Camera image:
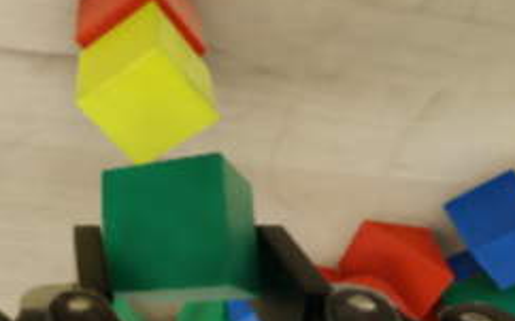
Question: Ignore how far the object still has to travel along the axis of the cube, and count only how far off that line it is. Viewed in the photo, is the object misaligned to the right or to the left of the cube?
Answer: Right
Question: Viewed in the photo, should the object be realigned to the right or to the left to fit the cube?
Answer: Left
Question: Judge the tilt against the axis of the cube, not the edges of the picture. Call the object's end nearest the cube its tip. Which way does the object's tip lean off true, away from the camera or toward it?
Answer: Toward
